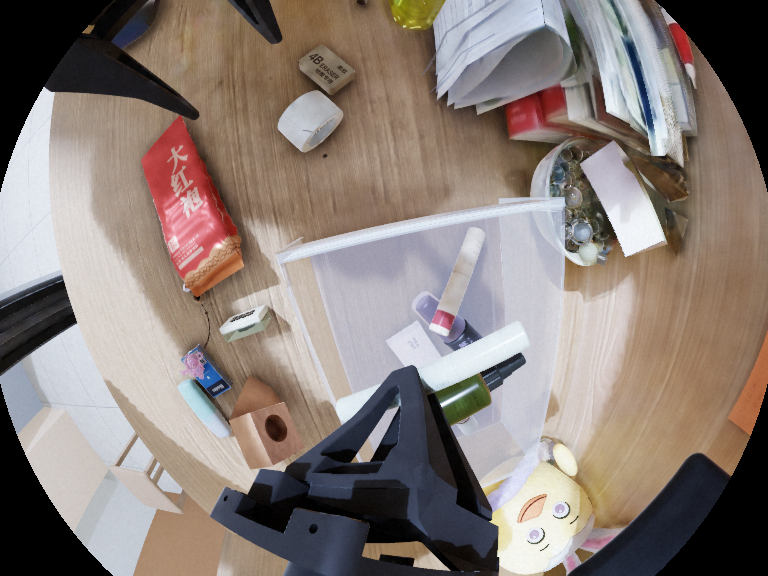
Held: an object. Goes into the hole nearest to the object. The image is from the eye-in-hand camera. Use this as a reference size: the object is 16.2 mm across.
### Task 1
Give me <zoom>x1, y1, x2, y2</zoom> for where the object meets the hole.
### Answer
<zoom>220, 330, 380, 490</zoom>
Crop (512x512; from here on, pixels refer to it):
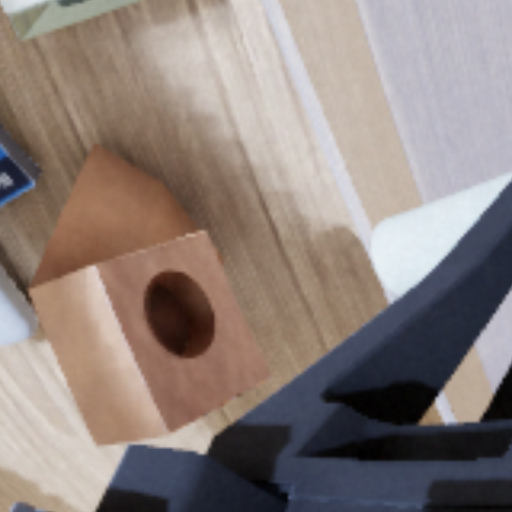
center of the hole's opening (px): (180, 314)
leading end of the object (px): (398, 259)
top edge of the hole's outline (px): (164, 270)
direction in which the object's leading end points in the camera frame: [-0.82, 0.48, 0.31]
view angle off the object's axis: 53°
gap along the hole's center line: 63 mm
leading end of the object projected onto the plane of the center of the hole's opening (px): (187, 329)
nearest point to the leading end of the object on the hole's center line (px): (390, 240)
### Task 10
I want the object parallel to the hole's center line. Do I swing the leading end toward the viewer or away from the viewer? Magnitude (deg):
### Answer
toward, 4°
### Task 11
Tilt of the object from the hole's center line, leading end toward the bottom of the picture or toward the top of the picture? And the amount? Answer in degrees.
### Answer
up, 1°
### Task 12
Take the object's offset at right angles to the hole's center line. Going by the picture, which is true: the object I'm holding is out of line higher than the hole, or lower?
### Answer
lower
